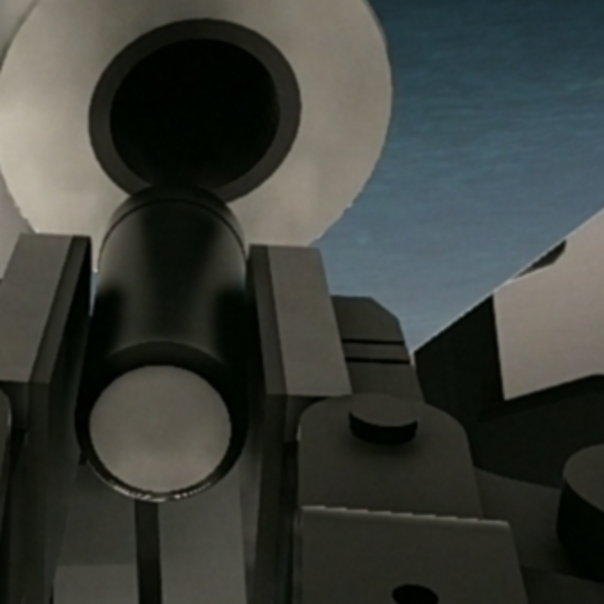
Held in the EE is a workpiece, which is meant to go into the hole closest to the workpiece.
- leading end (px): (173, 250)
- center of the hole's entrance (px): (195, 117)
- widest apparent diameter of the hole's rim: 173 px
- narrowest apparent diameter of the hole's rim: 151 px
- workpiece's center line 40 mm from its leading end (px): (162, 406)
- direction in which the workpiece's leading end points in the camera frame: [0.02, -0.31, 0.95]
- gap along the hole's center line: 0.0084 m
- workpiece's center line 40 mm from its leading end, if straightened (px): (237, 487)
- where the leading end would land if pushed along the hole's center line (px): (163, 212)
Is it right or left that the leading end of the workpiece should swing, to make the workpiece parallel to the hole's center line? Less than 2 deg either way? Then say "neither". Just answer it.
left
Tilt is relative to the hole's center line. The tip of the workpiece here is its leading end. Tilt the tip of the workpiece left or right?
Left
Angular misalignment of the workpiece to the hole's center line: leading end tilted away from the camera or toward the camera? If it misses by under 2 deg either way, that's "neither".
away
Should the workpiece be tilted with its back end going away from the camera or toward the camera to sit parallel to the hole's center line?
away
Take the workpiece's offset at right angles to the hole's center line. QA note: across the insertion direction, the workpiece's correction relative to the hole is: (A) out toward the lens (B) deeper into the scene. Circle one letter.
A
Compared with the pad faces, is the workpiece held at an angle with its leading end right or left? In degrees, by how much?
0 deg
